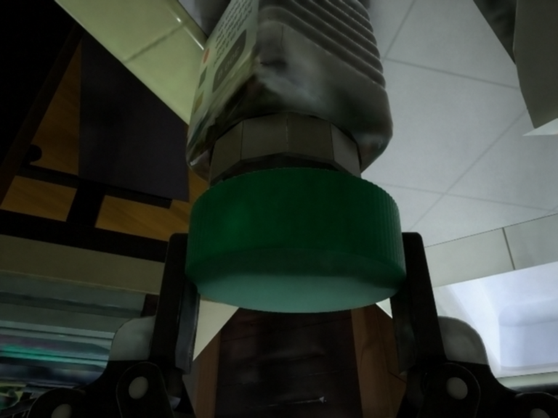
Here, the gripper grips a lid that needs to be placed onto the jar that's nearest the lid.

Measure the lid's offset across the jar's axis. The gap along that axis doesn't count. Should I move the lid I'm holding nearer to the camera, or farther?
I should move it farther.
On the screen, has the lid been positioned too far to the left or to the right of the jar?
It has been positioned too far to the right.
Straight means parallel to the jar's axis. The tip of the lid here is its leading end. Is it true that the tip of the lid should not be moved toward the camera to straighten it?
Yes
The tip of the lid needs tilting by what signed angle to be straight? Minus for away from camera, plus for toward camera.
-6°
